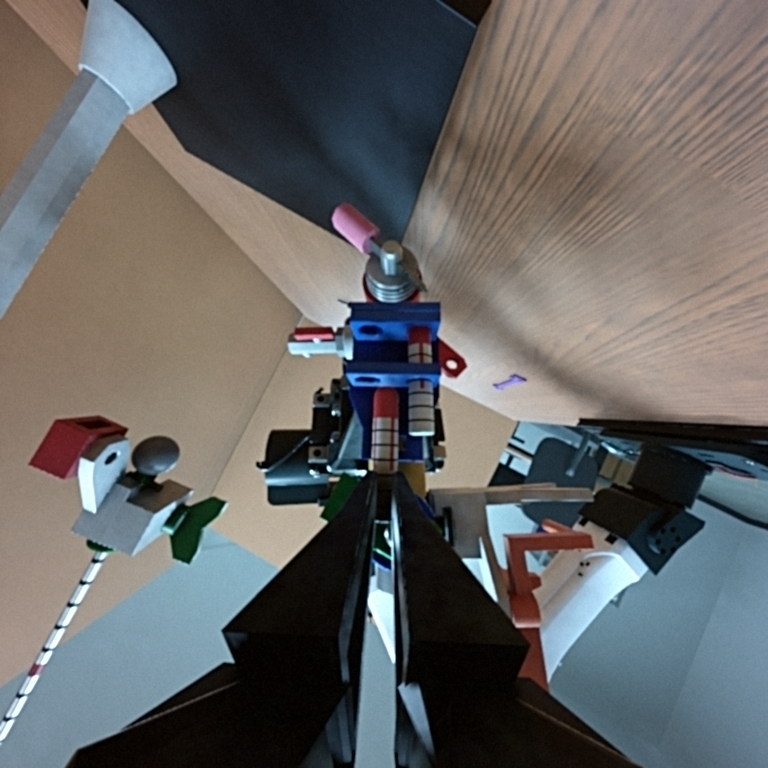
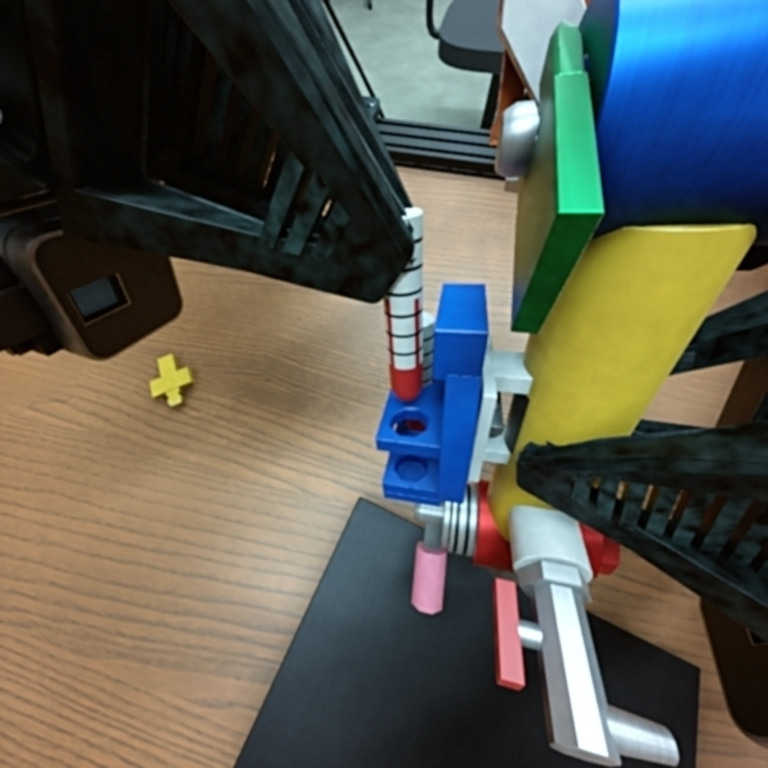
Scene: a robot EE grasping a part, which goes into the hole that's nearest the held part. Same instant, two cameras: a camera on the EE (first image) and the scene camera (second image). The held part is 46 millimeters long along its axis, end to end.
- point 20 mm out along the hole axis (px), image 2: (407, 361)
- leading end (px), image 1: (386, 387)
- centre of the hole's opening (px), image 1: (368, 380)
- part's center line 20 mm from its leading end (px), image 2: (404, 332)
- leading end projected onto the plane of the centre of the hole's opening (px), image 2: (407, 402)
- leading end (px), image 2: (406, 393)
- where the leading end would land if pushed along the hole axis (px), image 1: (386, 378)
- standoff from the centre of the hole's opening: 4 mm
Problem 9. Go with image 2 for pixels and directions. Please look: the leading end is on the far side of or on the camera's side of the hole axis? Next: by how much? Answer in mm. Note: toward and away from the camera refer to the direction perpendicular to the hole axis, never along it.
8 mm to the far side
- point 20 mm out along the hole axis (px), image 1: (366, 431)
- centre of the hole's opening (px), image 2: (409, 421)
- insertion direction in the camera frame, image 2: [0.07, 0.77, 0.63]
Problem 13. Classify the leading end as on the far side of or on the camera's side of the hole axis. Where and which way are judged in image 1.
camera's side
